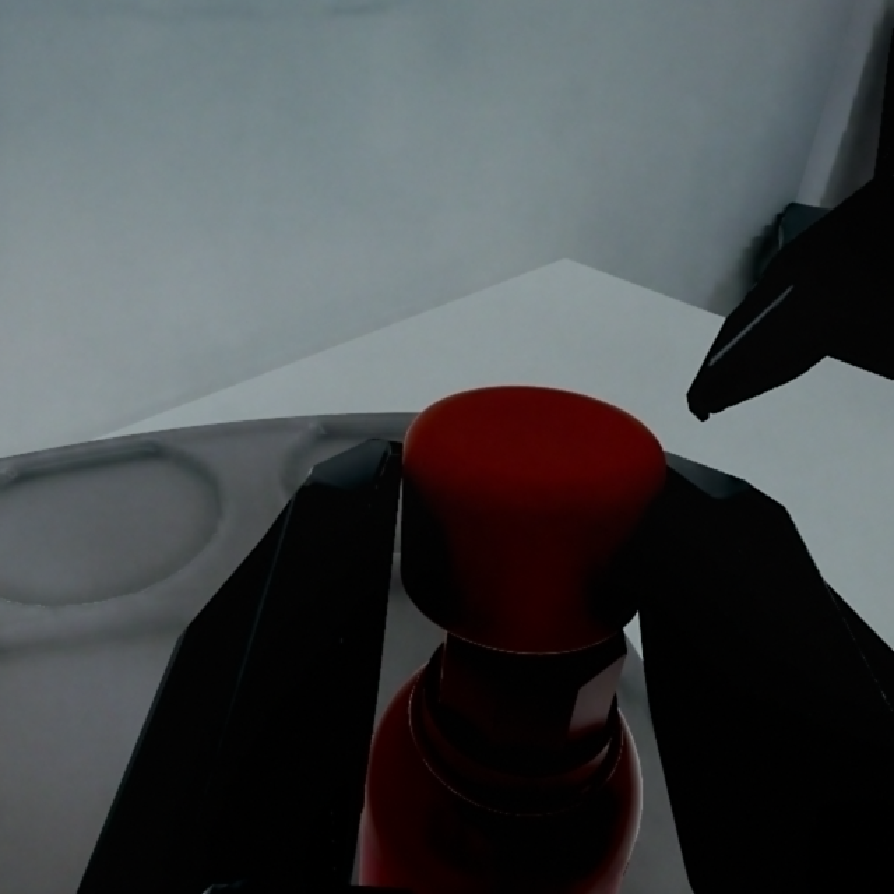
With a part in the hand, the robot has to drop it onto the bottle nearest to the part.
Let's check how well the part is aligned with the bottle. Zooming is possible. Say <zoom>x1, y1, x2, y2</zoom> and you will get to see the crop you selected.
<zoom>270, 340, 690, 760</zoom>
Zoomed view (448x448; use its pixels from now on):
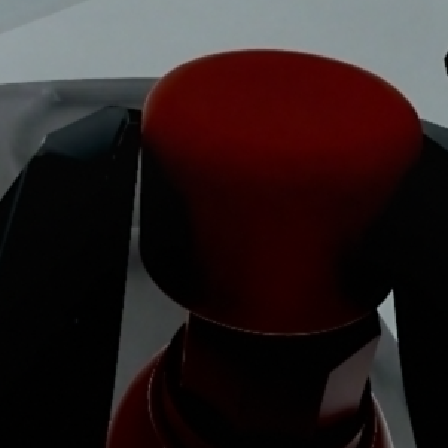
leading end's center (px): (267, 249)
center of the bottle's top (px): (284, 293)
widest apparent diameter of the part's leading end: 260 px
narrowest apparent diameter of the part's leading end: 153 px
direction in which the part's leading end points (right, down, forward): [-0.05, 0.89, 0.46]
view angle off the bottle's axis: 45.4°
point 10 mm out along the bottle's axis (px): (296, 233)
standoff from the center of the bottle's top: 9 mm
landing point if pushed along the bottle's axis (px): (258, 299)

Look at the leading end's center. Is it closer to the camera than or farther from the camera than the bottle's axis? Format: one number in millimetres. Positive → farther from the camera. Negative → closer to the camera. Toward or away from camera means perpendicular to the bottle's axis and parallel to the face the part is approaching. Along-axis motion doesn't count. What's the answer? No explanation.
-2

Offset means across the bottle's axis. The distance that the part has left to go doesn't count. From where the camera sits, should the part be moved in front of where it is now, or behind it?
behind

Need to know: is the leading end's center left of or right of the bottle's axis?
left

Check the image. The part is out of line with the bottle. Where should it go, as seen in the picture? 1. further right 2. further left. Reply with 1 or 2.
1

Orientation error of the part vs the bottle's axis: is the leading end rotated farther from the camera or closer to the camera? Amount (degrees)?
6.3° closer

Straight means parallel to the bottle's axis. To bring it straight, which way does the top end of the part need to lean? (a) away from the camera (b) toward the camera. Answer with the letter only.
b
